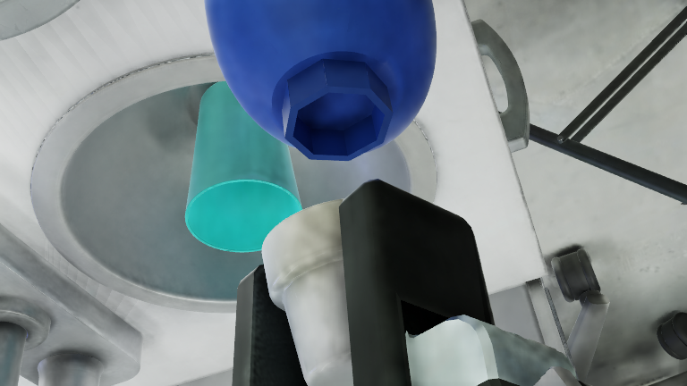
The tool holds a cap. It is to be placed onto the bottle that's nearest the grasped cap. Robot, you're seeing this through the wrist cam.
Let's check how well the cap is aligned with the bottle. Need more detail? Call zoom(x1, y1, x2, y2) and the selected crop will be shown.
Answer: zoom(160, 16, 530, 386)
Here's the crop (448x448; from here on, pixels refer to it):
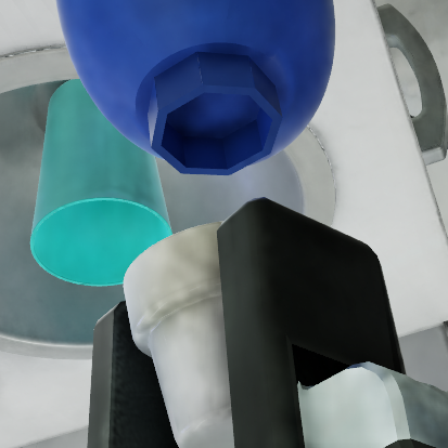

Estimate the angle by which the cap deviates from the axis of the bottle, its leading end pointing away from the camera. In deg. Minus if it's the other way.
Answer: -10

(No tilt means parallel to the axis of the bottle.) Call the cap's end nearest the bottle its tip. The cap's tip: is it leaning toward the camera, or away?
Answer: toward

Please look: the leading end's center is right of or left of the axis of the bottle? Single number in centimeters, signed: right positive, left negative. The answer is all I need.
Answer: -0.31

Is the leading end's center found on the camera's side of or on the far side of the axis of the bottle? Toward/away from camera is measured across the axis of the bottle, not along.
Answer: far side

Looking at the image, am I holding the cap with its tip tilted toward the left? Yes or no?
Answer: Yes

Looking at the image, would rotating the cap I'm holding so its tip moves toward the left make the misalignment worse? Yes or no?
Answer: Yes
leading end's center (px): (213, 266)
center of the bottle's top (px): (216, 133)
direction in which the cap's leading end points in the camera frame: [-0.22, -0.84, 0.50]

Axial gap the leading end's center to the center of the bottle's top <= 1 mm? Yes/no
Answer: no
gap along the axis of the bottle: 2.10 cm
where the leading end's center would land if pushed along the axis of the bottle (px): (198, 153)
